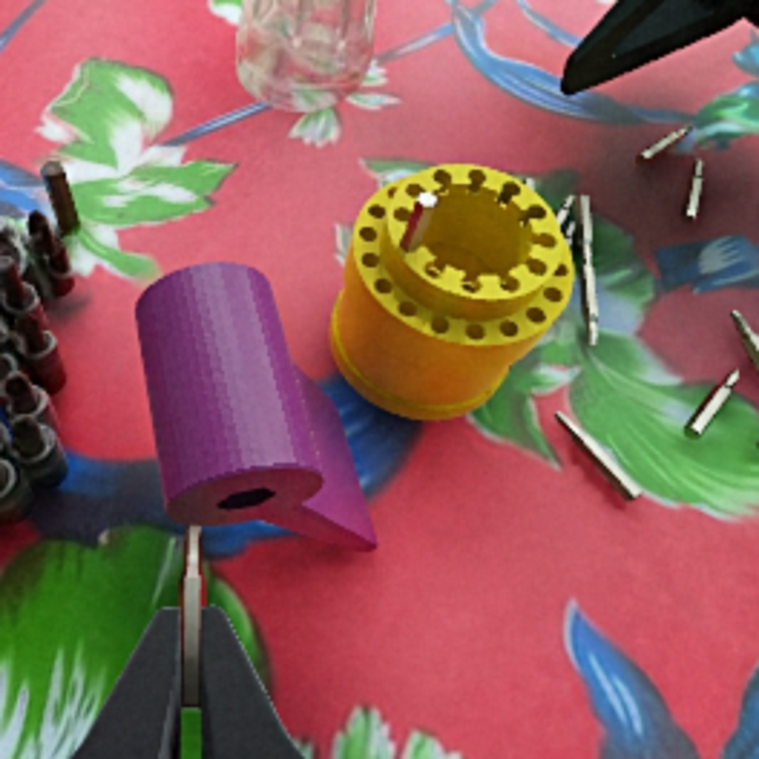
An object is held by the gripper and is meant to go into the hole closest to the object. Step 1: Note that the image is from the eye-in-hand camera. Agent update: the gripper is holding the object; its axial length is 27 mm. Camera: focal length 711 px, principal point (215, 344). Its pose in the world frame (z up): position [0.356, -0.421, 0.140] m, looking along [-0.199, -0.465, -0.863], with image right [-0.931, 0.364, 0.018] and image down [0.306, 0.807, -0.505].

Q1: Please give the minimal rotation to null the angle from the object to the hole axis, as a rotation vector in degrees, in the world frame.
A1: [-3, 1, 11]
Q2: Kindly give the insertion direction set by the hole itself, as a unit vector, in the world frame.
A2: [-0.18, -0.98, 0.00]
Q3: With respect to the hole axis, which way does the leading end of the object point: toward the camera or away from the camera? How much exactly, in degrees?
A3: Away, 4°
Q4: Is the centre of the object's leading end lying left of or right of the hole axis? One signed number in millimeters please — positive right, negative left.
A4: -9.3
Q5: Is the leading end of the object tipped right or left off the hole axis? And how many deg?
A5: Right, 10°
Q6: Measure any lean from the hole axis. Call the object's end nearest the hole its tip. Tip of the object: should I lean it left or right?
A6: Left.
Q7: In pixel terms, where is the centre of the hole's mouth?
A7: (246, 499)
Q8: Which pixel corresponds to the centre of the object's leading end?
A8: (193, 526)
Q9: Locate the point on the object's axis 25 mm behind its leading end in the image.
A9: (191, 694)
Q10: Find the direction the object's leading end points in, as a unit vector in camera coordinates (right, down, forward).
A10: [0.00, -0.84, 0.55]
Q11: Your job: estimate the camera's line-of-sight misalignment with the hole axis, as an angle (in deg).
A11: 73°
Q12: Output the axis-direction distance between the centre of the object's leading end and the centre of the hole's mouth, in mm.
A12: 2.1 mm
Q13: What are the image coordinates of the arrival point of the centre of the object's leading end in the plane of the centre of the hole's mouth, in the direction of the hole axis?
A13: (191, 513)
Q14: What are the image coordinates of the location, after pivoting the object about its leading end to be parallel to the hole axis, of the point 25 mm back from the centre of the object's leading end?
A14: (222, 692)
